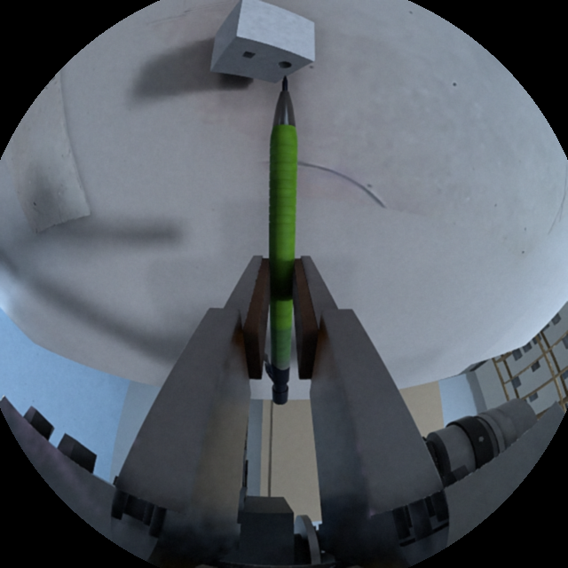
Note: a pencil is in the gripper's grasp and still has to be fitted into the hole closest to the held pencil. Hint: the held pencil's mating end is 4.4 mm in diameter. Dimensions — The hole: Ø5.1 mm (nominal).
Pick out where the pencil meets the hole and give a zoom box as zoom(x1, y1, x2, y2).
zoom(250, 30, 350, 130)
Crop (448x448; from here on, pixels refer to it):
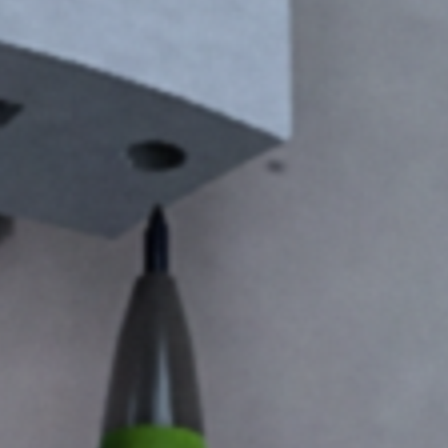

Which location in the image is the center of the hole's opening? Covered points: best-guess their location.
[154, 156]

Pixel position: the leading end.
[157, 204]

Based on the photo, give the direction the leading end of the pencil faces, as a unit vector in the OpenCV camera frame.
[0.02, -0.91, -0.41]

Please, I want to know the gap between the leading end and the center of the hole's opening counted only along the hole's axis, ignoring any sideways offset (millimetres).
2.8

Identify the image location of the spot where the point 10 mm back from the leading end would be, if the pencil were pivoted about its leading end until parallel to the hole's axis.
[154, 301]

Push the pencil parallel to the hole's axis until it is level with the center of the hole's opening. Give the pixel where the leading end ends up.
[158, 179]

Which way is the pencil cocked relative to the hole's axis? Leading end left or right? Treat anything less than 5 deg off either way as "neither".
neither

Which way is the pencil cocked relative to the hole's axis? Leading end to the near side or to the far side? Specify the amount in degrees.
1 deg to the far side

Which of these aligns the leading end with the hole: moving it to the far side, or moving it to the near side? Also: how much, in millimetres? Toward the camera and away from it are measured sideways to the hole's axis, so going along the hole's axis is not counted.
4.0 mm to the near side
